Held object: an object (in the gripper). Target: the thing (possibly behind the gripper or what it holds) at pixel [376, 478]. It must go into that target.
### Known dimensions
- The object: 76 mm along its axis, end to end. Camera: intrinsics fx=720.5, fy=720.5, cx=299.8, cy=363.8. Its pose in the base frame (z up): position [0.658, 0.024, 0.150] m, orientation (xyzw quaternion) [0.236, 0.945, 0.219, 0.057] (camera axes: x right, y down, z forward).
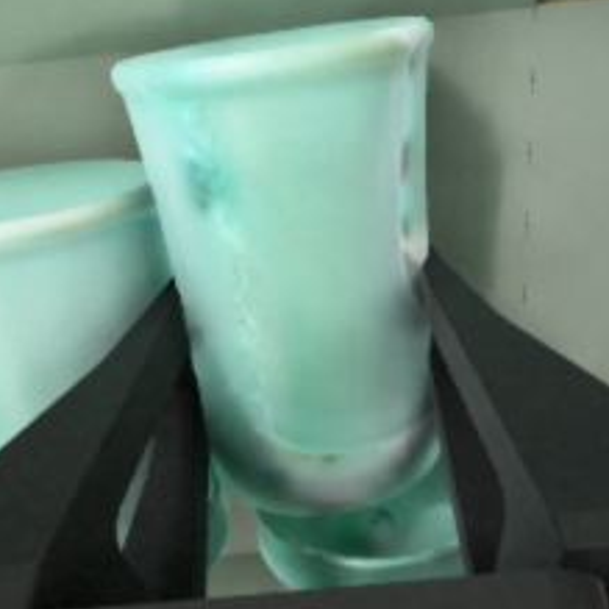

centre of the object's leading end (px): (326, 441)
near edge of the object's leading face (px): (329, 515)
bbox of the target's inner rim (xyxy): [261, 418, 496, 557]
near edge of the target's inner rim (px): (388, 558)
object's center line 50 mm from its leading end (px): (292, 203)
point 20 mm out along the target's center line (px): (369, 393)
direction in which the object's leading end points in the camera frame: [0.13, 0.88, 0.46]
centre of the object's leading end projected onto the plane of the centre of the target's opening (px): (329, 474)
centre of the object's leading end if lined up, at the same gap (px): (373, 444)
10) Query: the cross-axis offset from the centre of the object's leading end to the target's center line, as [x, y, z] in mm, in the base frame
[-8.9, 3.5, 2.8]
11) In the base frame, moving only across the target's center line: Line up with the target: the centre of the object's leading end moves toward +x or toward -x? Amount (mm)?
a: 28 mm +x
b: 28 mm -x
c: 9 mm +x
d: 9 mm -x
d
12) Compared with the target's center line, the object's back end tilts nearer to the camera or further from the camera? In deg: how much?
nearer, 1 degree
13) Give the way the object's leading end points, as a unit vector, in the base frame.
[0.35, 0.94, -0.02]
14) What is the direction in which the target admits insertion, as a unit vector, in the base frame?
[0.37, 0.93, 0.00]
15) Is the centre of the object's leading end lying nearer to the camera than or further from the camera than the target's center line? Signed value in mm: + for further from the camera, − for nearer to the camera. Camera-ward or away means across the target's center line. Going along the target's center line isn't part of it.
3
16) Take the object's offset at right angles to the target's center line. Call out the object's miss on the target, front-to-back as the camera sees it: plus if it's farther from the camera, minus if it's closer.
+3 mm
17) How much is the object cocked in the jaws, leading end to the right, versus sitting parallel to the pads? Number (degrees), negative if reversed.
0
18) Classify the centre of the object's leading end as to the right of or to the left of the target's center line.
left
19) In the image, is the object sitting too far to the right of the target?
No
